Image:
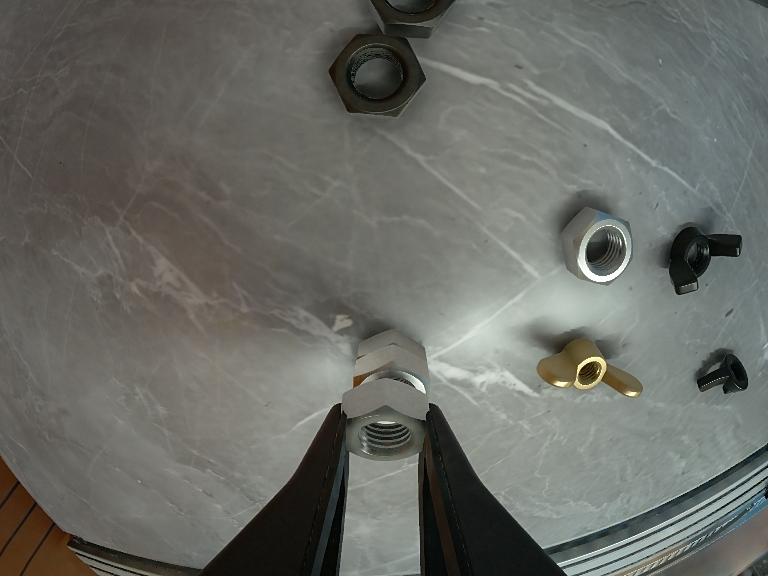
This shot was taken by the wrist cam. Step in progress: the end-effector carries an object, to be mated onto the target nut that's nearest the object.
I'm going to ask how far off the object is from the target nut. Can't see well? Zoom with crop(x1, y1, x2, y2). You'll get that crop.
crop(300, 300, 470, 470)
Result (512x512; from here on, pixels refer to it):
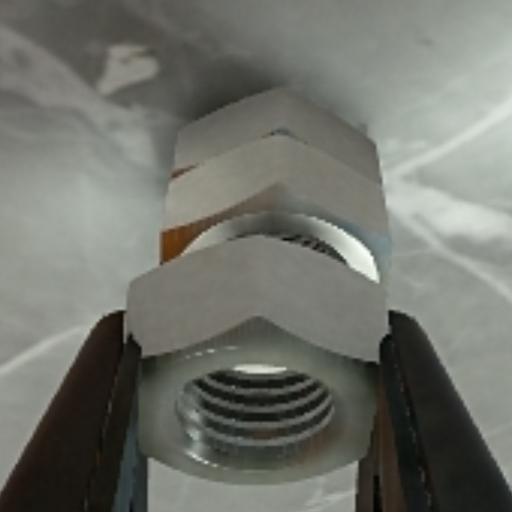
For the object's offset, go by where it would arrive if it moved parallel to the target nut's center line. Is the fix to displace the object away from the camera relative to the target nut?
Yes
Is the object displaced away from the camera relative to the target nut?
No
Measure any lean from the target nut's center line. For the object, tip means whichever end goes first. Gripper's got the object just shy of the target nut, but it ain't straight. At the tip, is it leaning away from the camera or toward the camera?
Toward
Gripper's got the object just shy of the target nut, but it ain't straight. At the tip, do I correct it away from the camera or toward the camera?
Away
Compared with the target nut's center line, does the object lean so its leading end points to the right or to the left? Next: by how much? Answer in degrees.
0.3° left
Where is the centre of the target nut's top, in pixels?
[273, 299]
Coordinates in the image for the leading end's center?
[255, 321]
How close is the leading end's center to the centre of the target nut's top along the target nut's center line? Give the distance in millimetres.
6.6 mm
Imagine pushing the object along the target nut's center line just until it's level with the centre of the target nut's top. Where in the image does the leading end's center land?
[256, 280]
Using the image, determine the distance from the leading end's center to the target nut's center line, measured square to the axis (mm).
3.0
